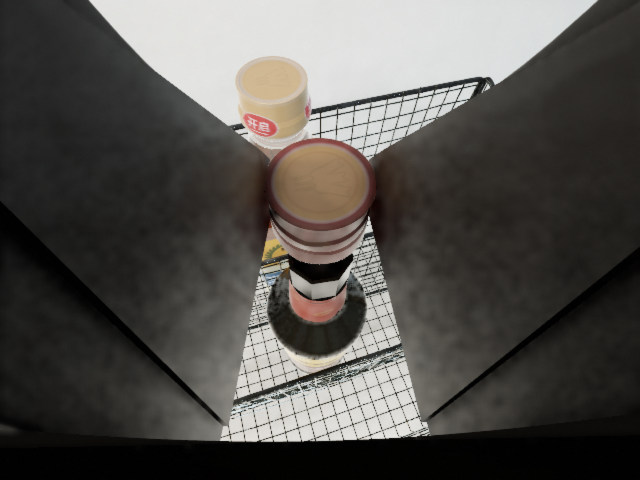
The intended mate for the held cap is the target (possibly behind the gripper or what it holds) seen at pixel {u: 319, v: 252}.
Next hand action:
Move the held cap 2.5 mm toward the camera. Then push it straight on.
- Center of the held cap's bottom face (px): (319, 223)
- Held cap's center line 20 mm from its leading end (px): (319, 189)
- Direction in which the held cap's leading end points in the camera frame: [-0.01, 0.44, 0.90]
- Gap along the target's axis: 18.3 mm
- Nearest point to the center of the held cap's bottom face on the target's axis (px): (320, 229)
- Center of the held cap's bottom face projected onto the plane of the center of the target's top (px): (318, 246)
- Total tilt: 1 degree
